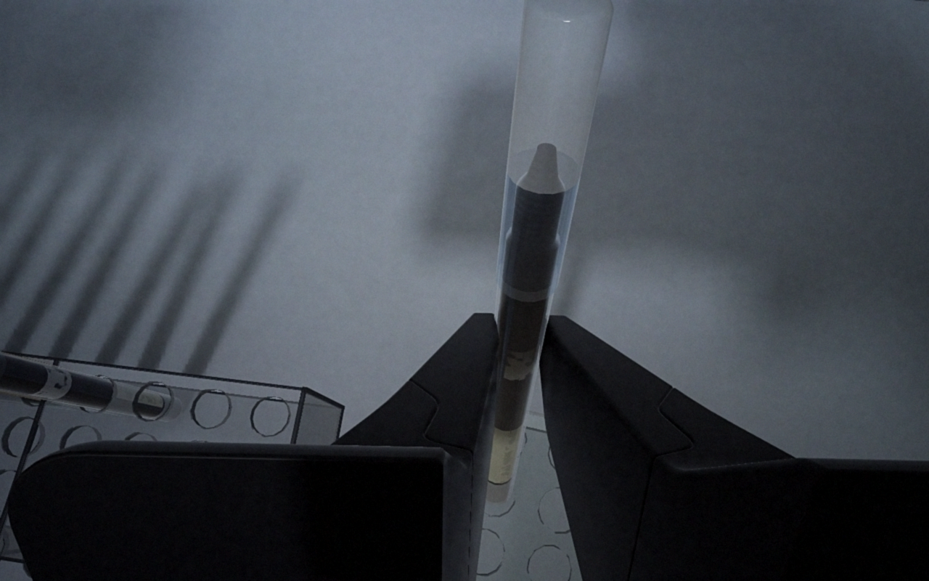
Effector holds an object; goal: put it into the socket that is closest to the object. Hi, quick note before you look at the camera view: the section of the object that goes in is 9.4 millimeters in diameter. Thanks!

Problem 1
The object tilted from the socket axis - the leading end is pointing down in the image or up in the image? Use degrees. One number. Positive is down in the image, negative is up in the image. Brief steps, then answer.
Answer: Leading end at [495, 487]
50 mm back along its center line: [509, 392]
If it were straight, that would be at [489, 490]
The difference has a component of 98.8 px up in the image
At about 5.06 px/mm, that's 98.8 / 5.06 = 19.5 mm
Its rear end leans asin(19.5 / 50) = 23° that way, so its leading end points down in the image
Answer: 23
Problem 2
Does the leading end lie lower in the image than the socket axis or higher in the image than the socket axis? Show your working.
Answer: Leading end at [495, 487], socket at [494, 494]
Gap along the axis ≈ 5.3 mm
Pushed straight in, it lands at [495, 487]
Its miss has a component of 6.3 px up in the image
Scale that way ≈ 3.72 px/mm
Offset = 6.3 / 3.72 = 1.7 mm
Answer: Higher
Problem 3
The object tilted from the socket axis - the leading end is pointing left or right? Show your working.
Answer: Leading end at [495, 487]
50 mm back along its center line: [509, 392]
If it were straight, that would be at [489, 490]
The difference has a component of 21.5 px right
At about 4.92 px/mm, that's 21.5 / 4.92 = 4.4 mm
Its rear end leans asin(4.4 / 50) = 5° that way, so its leading end points left
Answer: Left
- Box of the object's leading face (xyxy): [478, 471, 512, 505]
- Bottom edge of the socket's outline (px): [494, 516]
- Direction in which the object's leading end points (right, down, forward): [-0.02, 0.66, 0.75]
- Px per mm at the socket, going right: 3.5
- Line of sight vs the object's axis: 23°
